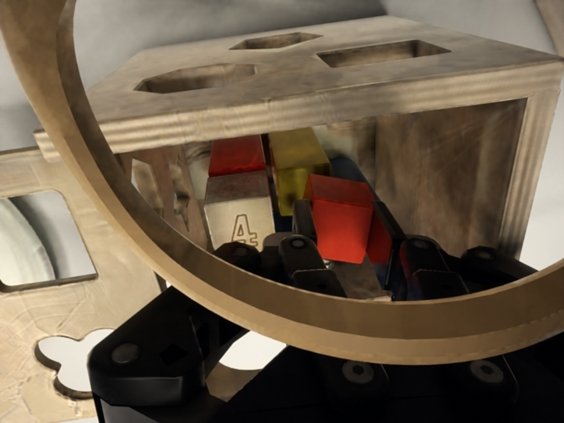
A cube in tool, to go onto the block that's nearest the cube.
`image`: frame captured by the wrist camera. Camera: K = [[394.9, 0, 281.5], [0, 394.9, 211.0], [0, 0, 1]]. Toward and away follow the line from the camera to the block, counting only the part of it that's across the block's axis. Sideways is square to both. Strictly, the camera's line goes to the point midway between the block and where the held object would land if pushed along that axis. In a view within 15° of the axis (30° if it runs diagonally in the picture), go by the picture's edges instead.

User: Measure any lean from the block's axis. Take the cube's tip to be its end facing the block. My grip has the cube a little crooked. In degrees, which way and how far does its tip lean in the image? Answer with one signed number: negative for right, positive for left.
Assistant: -4°

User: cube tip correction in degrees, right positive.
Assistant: -4

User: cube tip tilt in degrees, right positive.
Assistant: 4

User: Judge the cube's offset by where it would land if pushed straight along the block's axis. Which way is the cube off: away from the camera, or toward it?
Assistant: away

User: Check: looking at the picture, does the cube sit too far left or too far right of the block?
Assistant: Too far right

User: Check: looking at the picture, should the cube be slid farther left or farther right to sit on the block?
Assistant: Farther left

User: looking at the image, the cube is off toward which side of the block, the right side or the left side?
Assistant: the right side

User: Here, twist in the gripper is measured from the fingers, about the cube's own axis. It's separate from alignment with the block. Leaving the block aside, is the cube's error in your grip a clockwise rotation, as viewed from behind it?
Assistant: Yes

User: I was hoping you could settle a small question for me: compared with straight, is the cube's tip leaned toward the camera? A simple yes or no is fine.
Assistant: No

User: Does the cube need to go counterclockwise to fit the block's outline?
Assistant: Yes

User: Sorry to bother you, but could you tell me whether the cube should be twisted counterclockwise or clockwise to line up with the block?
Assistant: Counterclockwise

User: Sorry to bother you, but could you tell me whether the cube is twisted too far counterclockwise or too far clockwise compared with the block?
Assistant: Clockwise
